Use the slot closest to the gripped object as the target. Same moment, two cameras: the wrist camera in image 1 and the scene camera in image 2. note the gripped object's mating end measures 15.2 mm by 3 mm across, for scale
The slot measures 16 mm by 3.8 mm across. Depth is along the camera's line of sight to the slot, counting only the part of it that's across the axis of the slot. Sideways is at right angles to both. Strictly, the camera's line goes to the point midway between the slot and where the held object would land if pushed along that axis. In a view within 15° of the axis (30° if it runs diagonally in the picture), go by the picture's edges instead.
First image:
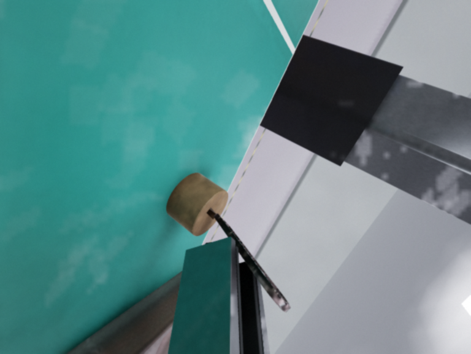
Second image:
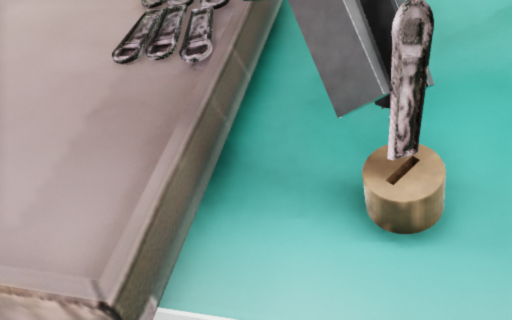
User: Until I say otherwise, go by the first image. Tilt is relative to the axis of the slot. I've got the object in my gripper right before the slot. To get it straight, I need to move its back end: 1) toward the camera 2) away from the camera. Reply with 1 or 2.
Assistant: 2
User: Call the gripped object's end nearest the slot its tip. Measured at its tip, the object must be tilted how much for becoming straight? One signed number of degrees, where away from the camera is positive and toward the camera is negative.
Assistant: -29.0°
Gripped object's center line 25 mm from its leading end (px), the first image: (244, 251)
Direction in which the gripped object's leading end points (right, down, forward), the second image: [0.01, 0.95, 0.31]
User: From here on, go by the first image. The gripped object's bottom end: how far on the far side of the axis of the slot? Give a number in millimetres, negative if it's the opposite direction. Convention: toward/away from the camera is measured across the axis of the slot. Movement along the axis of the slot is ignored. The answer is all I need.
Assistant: -0.5
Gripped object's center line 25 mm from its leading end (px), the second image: (408, 89)
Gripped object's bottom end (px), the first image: (221, 221)
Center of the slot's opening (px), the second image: (403, 170)
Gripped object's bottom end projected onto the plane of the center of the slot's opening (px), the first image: (211, 213)
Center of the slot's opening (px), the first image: (212, 213)
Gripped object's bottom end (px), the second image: (402, 155)
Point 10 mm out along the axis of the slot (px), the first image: (225, 223)
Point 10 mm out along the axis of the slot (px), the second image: (402, 152)
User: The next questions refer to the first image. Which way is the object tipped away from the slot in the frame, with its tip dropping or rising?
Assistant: rising
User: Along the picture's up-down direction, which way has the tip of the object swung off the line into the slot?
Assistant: Upward
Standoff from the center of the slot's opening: 7.6 mm
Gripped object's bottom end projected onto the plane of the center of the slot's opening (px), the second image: (403, 169)
